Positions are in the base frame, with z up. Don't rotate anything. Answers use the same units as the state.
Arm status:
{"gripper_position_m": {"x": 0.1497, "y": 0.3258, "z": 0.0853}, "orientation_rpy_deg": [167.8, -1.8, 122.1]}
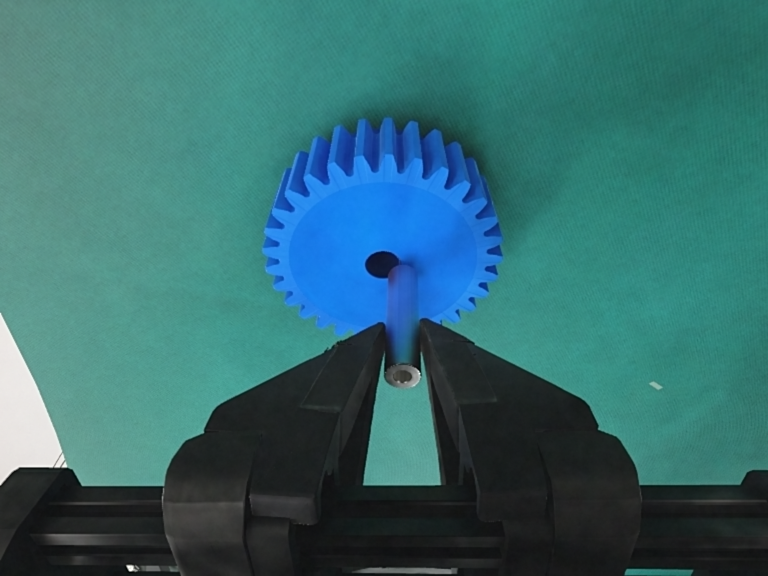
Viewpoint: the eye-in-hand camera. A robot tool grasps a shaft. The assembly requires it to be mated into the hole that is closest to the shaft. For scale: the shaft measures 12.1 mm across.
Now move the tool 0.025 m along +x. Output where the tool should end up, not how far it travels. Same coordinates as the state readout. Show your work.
Now at {"x": 0.1497, "y": 0.3258, "z": 0.0853}
Move by {"x": 0.0250, "y": 0.0000, "z": 0.0000}
x: 0.1497 + 0.0250 = 0.1747
y: 0.3258 + 0.0000 = 0.3258
z: 0.0853 + 0.0000 = 0.0853
Final answer: {"x": 0.1747, "y": 0.3258, "z": 0.0853}
